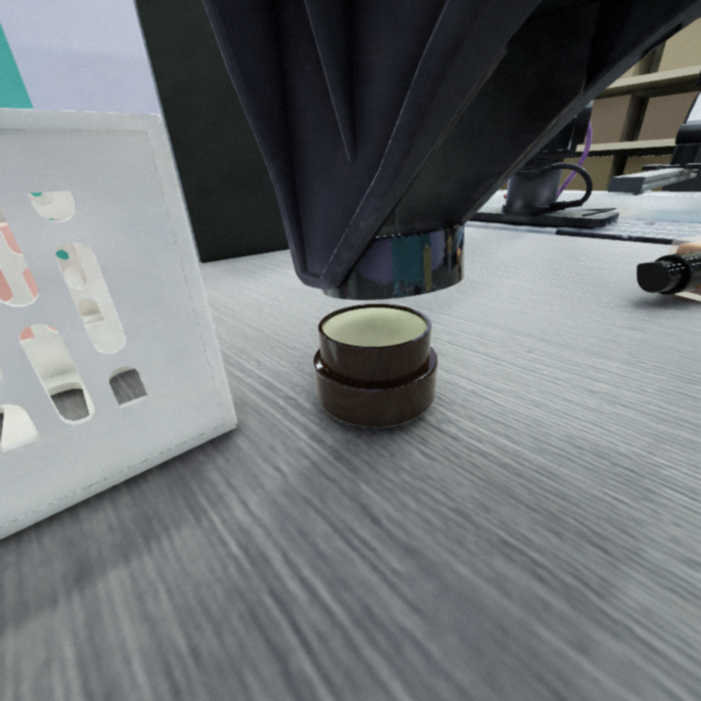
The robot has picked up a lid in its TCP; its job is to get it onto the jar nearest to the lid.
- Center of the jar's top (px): (374, 322)
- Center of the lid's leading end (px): (390, 281)
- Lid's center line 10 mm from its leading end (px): (388, 249)
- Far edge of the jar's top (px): (375, 303)
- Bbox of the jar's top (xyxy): [318, 303, 431, 348]
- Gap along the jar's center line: 16 mm
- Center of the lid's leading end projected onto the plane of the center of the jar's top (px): (390, 327)
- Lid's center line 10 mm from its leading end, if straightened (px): (391, 249)
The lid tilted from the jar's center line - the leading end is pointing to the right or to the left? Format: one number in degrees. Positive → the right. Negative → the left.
5
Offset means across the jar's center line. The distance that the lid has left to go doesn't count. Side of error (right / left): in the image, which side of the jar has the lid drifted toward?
Right
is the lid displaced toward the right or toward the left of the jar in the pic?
toward the right
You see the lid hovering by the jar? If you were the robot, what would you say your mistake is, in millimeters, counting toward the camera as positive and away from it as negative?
+4 mm
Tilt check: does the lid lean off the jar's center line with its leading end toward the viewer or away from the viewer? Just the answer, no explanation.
Toward
